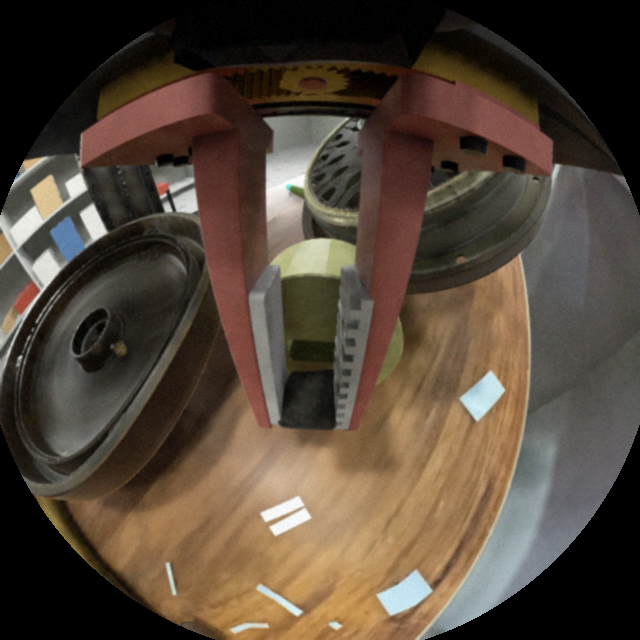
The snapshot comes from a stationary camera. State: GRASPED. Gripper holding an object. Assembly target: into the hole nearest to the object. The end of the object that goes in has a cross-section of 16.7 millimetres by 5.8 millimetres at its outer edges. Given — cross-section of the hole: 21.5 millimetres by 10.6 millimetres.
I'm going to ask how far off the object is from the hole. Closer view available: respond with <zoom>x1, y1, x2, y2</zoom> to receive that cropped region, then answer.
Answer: <zoom>210, 300, 370, 460</zoom>
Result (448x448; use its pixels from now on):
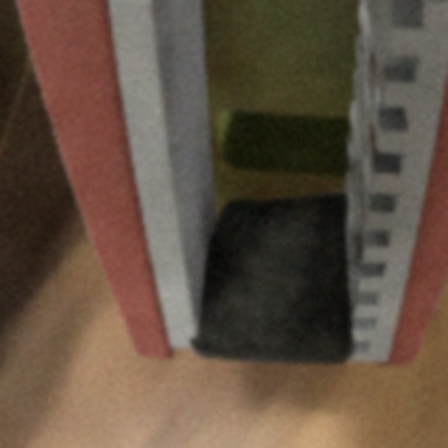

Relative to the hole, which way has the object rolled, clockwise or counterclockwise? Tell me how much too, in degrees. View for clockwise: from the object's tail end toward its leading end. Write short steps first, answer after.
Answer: Across its leading end, its midline runs from (224,204) to (353,201)
Matched to the hole, that would run from (223,198) to (353,208)
So it's rolled about 8° counterclockwise
Answer: Counterclockwise, 8°

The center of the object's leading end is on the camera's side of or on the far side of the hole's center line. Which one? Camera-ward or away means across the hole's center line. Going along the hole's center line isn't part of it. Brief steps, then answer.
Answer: Leading end at (287,203), hole at (300,146)
Gap along the axis ≈ 8.2 mm
Pushed straight in, it lands at (295,154)
Its miss has a component of 8.9 px away from the camera
Scale that way ≈ 5.42 px/mm
Offset = 8.9 / 5.42 = 1.6 mm
Answer: Far side

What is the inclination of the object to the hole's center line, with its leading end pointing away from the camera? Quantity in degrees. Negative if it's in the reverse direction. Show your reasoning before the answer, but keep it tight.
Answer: Leading end at (287,203)
20 mm back along its center line: (266,344)
If it were straight, that would be at (264,353)
The difference has a component of 8.2 px towards the camera
At about 4.28 px/mm, that's 8.2 / 4.28 = 1.9 mm
Its tail end leans asin(1.9 / 20) = 5° that way, so its leading end points away from the camera
Answer: +5

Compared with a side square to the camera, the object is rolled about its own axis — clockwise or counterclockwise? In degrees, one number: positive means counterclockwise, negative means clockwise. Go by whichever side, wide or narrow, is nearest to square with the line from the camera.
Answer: +14

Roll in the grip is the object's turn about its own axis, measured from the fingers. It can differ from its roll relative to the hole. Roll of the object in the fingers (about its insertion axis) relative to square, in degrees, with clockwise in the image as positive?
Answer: -9°

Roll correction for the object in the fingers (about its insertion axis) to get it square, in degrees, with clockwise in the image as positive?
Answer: 9°
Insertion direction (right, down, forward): [0.10, -0.61, 0.79]
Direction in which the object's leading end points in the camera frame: [0.08, -0.53, 0.84]
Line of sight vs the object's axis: 46°
